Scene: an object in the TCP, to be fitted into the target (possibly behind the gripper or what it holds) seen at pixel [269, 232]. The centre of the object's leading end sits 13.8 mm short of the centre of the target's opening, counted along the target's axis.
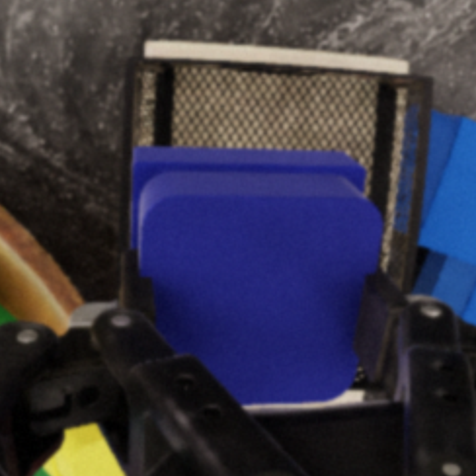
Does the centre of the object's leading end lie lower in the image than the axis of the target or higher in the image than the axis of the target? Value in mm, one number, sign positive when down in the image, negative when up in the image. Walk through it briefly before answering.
Leading end at (235, 249), target at (269, 232)
Gap along the axis ≈ 13.8 mm
Pushed straight in, it lands at (237, 239)
Its miss has a component of 8.4 px down in the image
Scale that way ≈ 3.0 px/mm
Offset = 8.4 / 3.0 = 2.8 mm
Final answer: 2.8

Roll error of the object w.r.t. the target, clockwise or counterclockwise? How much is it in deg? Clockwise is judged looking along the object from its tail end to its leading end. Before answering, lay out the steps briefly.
Across its leading end, its midline runs from (130, 248) to (334, 249)
Matched to the target, that would run from (130, 247) to (333, 250)
So it's rolled about 1° counterclockwise
Final answer: 1 deg counterclockwise

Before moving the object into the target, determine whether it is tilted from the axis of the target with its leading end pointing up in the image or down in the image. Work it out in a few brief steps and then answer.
Leading end at (235, 249)
30 mm back along its center line: (252, 294)
If it were straight, that would be at (229, 278)
The difference has a component of 16.7 px down in the image
At about 3.66 px/mm, that's 16.7 / 3.66 = 4.6 mm
Its tail end leans asin(4.6 / 30) = 9° that way, so its leading end points up in the image
Final answer: Up

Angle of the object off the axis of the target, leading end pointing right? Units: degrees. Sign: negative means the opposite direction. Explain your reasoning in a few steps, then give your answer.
Leading end at (235, 249)
30 mm back along its center line: (252, 294)
If it were straight, that would be at (229, 278)
The difference has a component of 24.0 px right
At about 3.82 px/mm, that's 24.0 / 3.82 = 6.3 mm
Its tail end leans asin(6.3 / 30) = 12° that way, so its leading end points left
Final answer: -12

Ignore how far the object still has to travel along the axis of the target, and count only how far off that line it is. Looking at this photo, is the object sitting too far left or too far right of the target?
It's sitting too far left.

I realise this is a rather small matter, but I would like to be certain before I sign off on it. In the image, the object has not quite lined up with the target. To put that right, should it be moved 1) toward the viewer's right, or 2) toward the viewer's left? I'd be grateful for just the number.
1

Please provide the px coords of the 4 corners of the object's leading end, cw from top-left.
(132, 145), (346, 151), (320, 337), (129, 339)

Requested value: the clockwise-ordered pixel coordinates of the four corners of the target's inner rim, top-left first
(135, 60), (424, 80), (383, 389), (121, 364)

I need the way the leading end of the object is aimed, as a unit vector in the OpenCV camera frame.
[0.01, -0.31, 0.95]

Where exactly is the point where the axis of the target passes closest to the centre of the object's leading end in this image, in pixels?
(269, 242)
